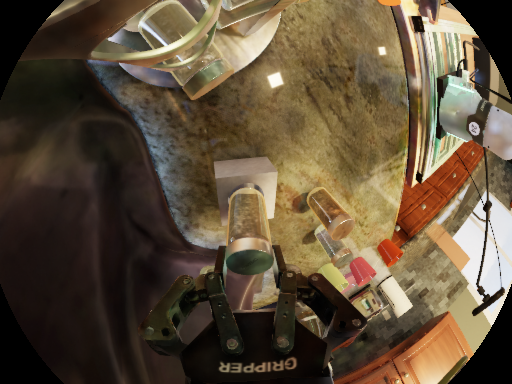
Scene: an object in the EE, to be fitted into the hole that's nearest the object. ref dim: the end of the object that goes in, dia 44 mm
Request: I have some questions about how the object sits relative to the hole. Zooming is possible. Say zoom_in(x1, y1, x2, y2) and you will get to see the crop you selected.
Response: zoom_in(180, 140, 320, 280)
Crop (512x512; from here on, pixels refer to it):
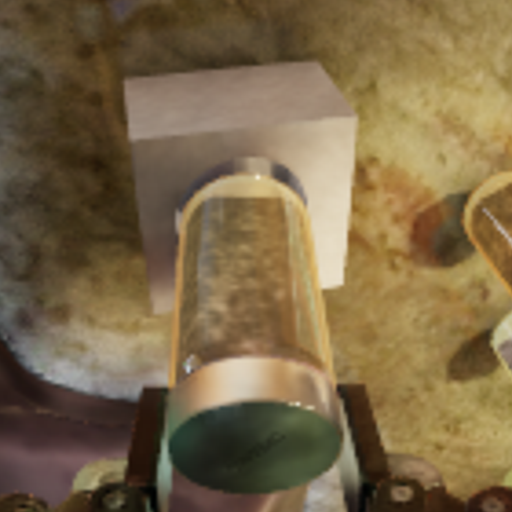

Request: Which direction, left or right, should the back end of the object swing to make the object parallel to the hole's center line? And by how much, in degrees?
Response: 10.3° right

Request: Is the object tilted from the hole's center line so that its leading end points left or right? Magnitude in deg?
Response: 10.3° right

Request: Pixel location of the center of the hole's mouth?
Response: (242, 215)

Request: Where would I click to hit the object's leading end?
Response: (245, 223)

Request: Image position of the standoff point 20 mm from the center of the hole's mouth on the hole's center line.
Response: (254, 250)

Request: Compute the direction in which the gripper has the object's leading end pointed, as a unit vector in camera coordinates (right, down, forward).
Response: [-0.06, -0.57, 0.82]

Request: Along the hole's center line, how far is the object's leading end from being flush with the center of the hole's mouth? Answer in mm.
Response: 5 mm

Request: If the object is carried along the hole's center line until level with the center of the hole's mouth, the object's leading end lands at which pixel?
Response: (242, 215)

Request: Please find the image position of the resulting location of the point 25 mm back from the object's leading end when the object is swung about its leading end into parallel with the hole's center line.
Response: (261, 270)
